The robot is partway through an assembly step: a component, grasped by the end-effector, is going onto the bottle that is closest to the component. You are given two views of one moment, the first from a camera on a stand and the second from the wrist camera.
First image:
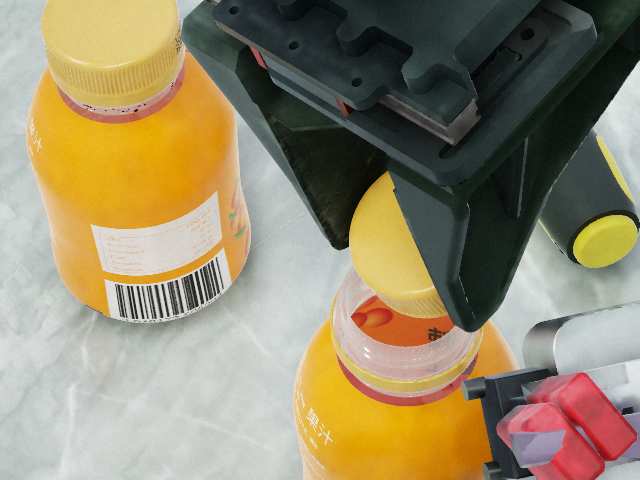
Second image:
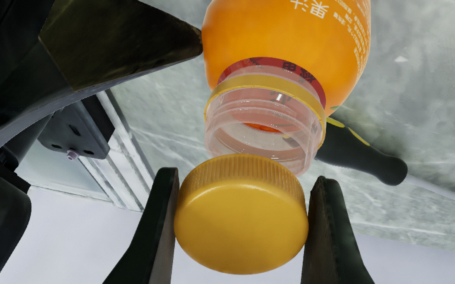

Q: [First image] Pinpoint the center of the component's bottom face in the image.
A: (438, 244)

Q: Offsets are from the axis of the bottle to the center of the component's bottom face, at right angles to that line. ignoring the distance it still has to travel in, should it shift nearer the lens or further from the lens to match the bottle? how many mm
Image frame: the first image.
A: nearer the lens, 6.9 mm

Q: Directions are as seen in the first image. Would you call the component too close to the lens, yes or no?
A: No

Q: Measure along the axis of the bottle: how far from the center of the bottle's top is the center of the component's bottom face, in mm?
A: 12.8 mm

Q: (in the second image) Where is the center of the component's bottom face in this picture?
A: (241, 204)

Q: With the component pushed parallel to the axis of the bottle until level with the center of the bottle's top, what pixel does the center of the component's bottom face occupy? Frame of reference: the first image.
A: (438, 273)

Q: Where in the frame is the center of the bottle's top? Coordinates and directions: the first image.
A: (406, 295)

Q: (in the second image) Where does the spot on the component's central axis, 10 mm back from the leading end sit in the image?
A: (240, 227)

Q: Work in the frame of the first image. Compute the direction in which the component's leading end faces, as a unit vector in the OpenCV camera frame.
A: [0.43, 0.40, 0.81]

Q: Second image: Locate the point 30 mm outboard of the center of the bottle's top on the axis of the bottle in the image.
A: (233, 245)

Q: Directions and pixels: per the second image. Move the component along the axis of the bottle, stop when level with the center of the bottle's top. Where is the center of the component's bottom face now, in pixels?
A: (249, 170)

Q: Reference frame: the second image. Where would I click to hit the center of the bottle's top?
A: (256, 154)

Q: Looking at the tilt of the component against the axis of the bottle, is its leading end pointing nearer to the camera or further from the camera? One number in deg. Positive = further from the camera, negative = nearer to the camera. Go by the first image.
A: 10

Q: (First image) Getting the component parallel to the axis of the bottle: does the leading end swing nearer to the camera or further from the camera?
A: Nearer

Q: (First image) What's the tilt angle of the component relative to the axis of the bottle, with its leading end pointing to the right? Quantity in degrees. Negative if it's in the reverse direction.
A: 23

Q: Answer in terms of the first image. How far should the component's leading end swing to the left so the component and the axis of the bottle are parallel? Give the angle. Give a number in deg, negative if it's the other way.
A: 23

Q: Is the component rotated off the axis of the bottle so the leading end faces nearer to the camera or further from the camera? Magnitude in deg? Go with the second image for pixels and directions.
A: 23 degrees further
